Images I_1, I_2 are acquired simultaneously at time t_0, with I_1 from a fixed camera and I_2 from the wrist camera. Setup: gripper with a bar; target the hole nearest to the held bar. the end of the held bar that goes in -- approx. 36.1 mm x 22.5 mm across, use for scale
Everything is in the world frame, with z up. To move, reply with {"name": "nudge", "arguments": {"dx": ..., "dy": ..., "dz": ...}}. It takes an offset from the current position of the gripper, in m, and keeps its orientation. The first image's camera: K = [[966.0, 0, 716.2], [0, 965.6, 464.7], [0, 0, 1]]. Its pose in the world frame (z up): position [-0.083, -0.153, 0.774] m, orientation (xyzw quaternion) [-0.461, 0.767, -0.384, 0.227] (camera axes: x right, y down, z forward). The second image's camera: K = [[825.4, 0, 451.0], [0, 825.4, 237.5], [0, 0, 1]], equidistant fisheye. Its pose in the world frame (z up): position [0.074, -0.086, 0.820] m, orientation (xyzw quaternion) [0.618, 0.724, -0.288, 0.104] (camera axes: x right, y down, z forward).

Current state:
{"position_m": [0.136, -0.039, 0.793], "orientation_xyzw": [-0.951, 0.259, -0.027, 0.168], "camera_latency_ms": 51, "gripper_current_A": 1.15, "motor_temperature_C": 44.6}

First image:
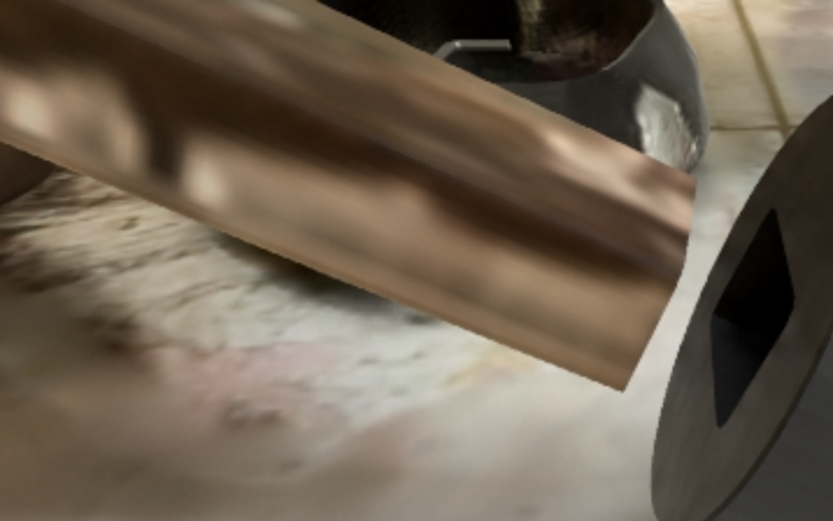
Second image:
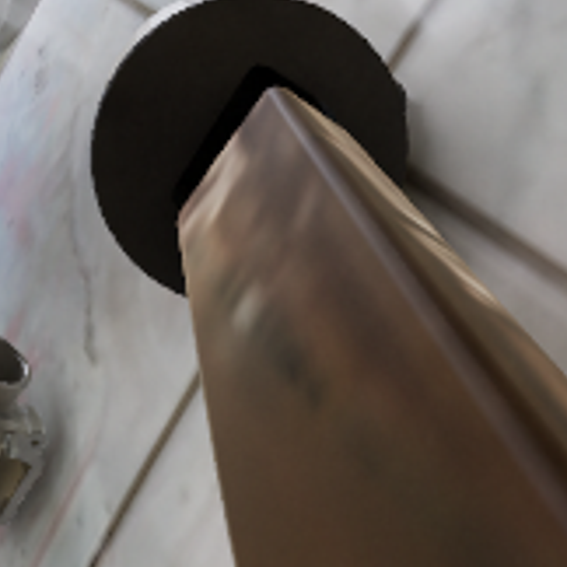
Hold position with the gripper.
{"name": "nudge", "arguments": {"dx": 0.000, "dy": 0.000, "dz": 0.000}}
